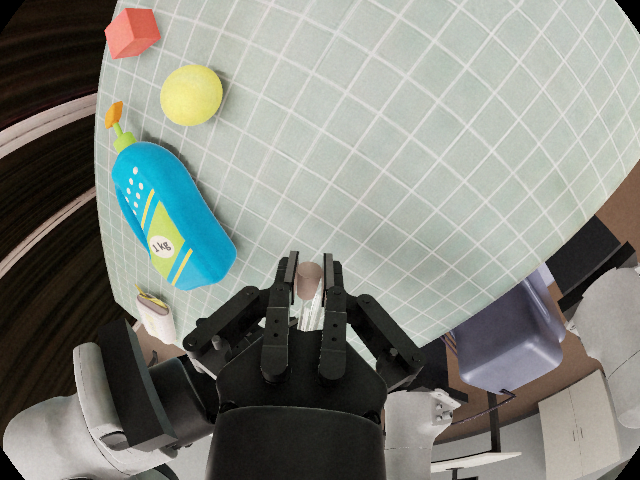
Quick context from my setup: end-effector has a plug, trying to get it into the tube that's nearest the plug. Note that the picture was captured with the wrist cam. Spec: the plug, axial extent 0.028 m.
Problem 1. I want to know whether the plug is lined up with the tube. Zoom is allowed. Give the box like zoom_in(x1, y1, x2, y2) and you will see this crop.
zoom_in(240, 240, 340, 340)
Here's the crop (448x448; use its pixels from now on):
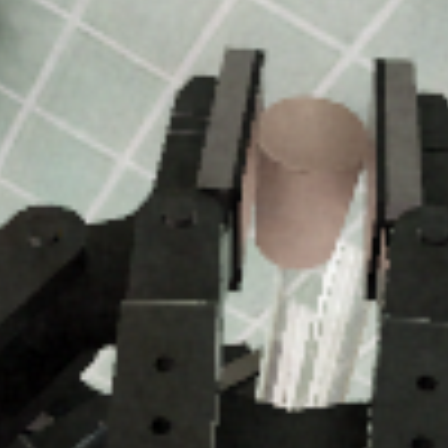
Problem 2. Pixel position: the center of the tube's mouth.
[327, 274]
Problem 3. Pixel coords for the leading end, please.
[295, 240]
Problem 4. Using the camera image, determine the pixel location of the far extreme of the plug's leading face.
[301, 210]
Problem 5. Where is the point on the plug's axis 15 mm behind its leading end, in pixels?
[304, 184]
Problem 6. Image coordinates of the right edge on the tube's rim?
[372, 282]
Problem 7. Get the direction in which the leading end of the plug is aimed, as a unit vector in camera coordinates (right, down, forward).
[-0.14, 0.80, 0.58]
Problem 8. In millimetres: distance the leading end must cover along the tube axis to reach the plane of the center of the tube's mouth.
4 mm
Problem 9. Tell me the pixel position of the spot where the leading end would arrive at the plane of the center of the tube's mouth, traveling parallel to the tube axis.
[292, 255]
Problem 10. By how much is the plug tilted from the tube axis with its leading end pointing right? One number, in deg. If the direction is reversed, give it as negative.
1
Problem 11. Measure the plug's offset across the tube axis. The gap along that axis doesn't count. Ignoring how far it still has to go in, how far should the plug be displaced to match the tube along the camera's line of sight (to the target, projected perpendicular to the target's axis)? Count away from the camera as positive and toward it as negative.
-3 mm
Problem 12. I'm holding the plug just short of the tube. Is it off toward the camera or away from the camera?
It's off away from the camera.
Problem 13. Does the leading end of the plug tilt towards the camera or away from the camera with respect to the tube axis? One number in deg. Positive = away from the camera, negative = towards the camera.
-3
